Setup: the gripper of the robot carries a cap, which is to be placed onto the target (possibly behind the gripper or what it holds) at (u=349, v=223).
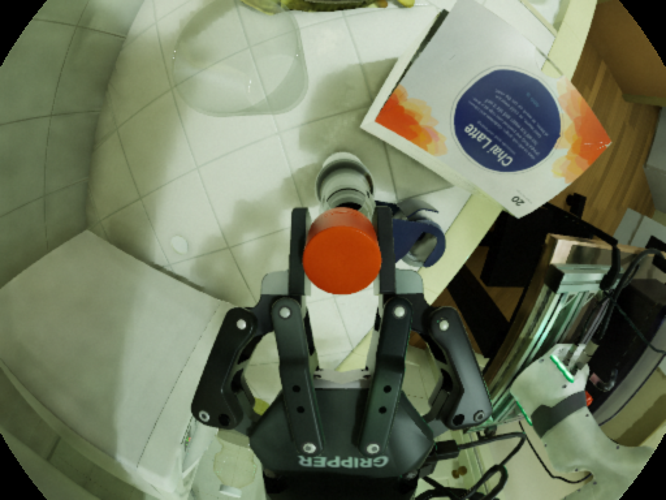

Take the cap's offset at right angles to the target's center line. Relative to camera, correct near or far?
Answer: Near
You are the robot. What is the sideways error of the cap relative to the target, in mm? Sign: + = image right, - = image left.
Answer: -4.1 mm
